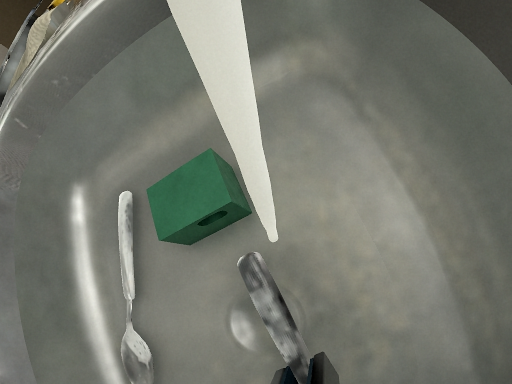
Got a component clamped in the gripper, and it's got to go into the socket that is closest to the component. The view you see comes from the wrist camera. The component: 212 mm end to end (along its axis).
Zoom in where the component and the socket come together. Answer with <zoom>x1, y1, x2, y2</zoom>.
<zoom>150, 170, 330, 350</zoom>
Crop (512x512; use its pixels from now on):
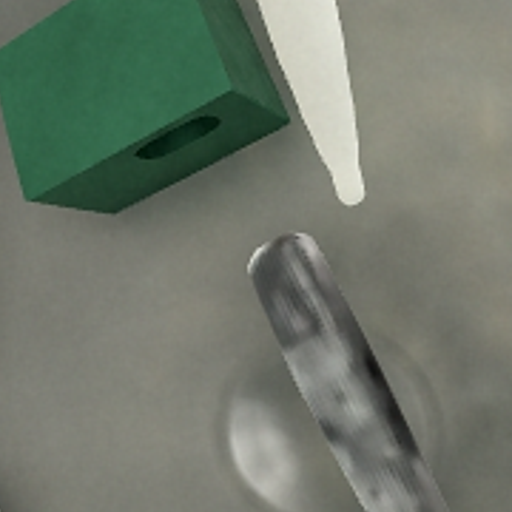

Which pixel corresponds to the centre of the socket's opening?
(178,138)

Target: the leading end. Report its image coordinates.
(274,242)

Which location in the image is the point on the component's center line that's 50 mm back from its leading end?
(381,460)

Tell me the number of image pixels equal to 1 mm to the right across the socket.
4.4

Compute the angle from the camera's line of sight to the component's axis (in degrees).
74°

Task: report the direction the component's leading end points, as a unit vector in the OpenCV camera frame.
[-0.42, -0.77, 0.48]

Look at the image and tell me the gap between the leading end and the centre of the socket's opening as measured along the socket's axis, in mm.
30.7 mm

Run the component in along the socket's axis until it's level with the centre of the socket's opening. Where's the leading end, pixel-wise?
(222,115)

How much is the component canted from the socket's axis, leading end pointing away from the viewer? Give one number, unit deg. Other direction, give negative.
7

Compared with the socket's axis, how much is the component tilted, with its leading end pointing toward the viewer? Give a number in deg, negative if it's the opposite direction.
-7
